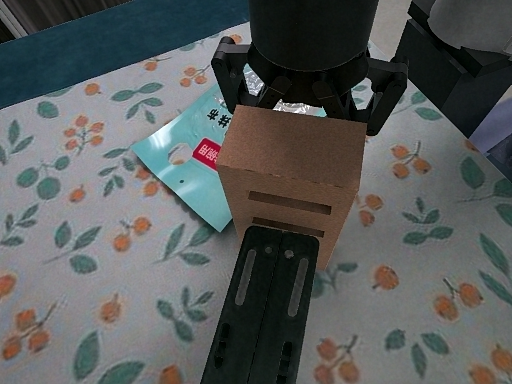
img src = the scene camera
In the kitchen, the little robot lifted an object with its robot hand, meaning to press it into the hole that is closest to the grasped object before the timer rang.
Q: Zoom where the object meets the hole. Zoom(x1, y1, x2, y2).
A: zoom(190, 124, 450, 384)
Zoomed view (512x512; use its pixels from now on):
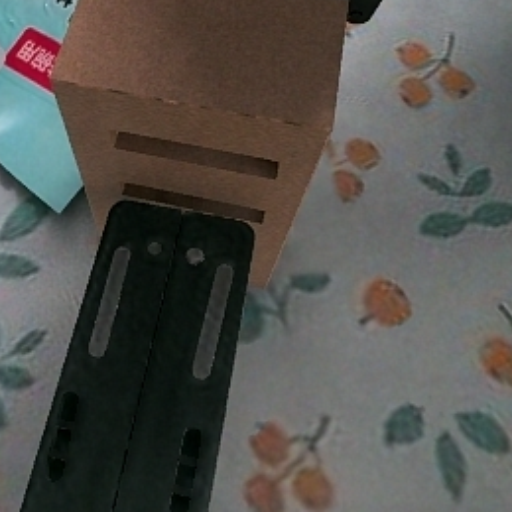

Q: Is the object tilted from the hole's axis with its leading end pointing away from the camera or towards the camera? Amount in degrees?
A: away, 2°

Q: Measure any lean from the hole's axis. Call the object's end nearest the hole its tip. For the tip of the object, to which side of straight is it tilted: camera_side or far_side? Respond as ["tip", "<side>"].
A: ["tip", "far_side"]

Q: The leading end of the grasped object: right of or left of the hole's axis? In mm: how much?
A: left, 1.3 mm

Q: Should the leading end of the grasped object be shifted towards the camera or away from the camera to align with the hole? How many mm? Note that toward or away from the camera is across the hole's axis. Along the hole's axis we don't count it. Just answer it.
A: towards, 2.3 mm
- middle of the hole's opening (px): [190, 202]
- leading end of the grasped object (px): [184, 216]
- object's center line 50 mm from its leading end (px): [157, 334]
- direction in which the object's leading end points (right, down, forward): [0.25, -0.84, 0.48]
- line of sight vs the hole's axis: 68°
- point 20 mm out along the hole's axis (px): [180, 246]
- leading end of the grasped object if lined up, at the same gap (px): [187, 215]
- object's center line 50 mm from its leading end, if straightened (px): [157, 335]
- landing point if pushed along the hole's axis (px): [187, 203]
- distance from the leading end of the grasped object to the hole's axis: 2.6 mm
